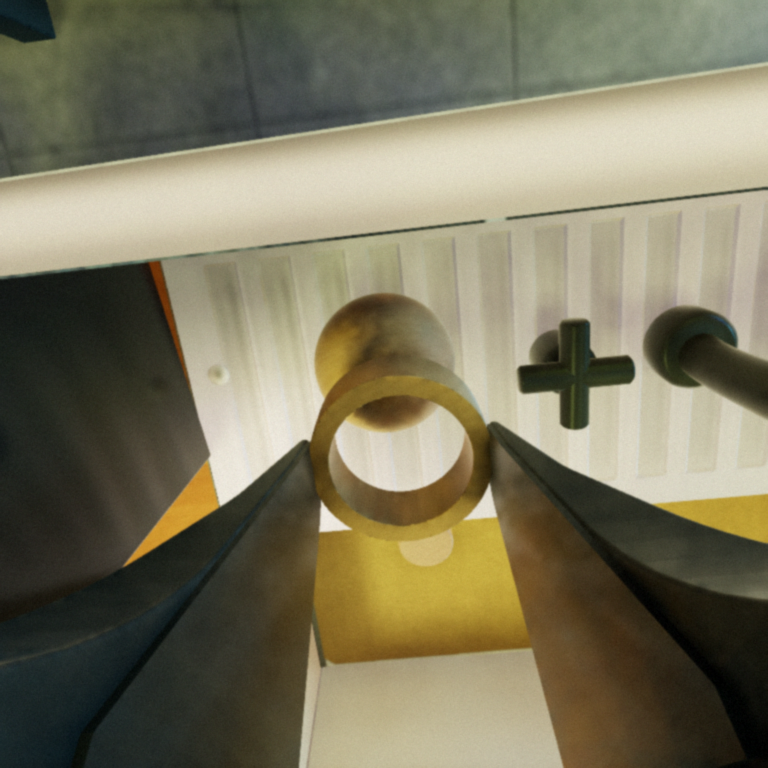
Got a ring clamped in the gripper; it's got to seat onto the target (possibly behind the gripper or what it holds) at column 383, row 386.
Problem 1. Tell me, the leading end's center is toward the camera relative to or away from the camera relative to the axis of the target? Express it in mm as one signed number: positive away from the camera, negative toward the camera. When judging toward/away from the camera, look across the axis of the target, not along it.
9
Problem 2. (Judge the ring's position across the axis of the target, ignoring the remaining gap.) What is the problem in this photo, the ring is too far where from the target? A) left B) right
B
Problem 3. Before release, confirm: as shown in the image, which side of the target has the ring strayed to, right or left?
Right
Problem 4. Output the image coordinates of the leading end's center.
(399, 434)
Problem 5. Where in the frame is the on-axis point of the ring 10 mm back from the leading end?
(400, 452)
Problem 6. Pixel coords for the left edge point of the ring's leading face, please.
(316, 434)
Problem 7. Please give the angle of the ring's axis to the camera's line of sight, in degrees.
24°
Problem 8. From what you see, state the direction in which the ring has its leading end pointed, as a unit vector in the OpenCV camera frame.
[0.01, -0.33, 0.94]
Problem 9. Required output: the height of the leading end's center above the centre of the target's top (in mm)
10 mm
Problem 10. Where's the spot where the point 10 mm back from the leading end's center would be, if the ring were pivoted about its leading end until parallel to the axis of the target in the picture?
(400, 452)
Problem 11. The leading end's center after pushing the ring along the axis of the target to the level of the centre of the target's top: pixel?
(399, 418)
